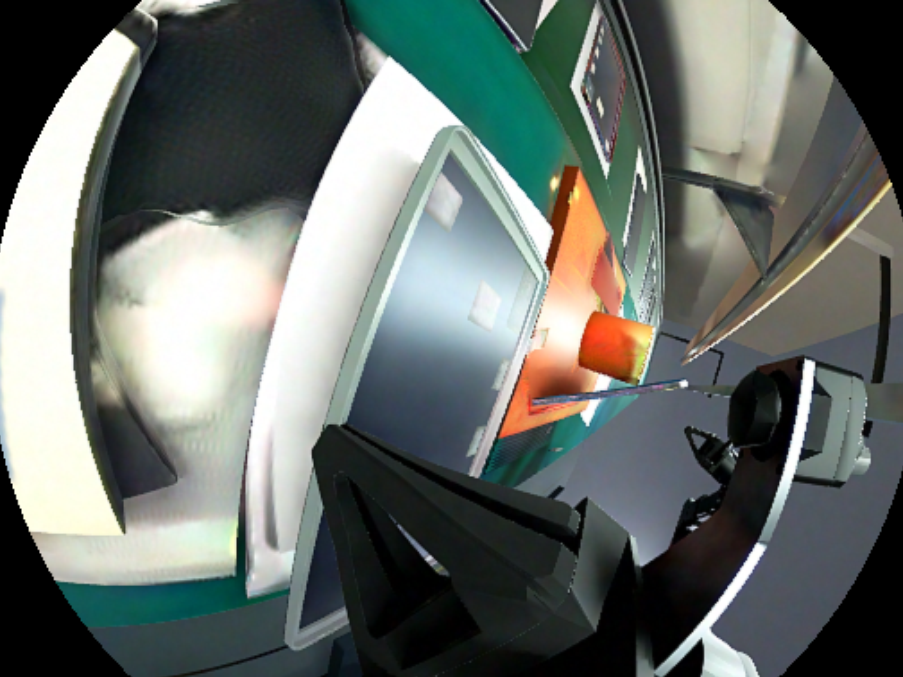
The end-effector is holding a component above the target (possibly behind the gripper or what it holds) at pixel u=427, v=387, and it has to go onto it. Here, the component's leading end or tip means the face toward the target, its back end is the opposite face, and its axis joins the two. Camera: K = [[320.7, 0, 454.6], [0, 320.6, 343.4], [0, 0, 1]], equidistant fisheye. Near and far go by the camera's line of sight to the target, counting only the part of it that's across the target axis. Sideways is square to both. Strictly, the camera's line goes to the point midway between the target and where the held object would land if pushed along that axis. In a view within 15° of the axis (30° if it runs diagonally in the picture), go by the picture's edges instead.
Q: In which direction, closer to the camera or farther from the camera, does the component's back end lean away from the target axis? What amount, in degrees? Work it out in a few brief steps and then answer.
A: If it were straight, the component would be seen about 58° from end-on
It's seen about 65° from end-on
Its back end leans 65 - 58 = 7° farther from the camera, so its leading end points closer to the camera
Answer: farther, 7 deg
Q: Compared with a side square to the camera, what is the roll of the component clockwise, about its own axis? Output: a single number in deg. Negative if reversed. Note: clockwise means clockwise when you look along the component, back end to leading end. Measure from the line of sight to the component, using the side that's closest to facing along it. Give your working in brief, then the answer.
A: Across its leading end, its midline runs from (377, 591) to (510, 221)
Square to the camera, that would run from (340, 608) to (524, 256)
So it's rolled about 17° counterclockwise
Answer: -17
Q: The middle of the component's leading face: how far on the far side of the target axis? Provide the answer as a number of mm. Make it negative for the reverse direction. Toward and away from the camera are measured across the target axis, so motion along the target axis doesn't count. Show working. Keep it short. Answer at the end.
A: Leading end at (435, 434), target at (427, 387)
Gap along the axis ≈ 22.4 mm
Pushed straight on, it lands at (408, 416)
Its miss has a component of 2.2 px closer to the camera
Scale that way ≈ 1.02 px/mm
Offset = 2.2 / 1.02 = 2.2 mm
Answer: -2.2
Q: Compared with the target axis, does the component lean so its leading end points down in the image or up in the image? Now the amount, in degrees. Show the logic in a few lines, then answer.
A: Leading end at (435, 434)
10 mm back along its center line: (450, 441)
If it were straight, that would be at (448, 442)
The difference has a component of 1.2 px up in the image
At about 1.84 px/mm, that's 1.2 / 1.84 = 0.7 mm
Its back end leans asin(0.7 / 10) = 4° that way, so its leading end points down in the image
Answer: down, 4 deg
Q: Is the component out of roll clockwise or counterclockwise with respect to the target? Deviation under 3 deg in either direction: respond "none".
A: clockwise
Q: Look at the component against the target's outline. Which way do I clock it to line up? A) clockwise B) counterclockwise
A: B
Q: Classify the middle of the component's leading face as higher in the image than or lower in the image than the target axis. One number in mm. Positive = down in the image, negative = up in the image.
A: 21.5
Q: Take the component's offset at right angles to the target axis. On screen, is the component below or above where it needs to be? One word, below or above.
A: below
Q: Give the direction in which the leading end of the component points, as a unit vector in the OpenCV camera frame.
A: [-0.83, -0.29, 0.47]
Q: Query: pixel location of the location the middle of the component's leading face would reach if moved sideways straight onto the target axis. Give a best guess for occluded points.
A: (456, 401)
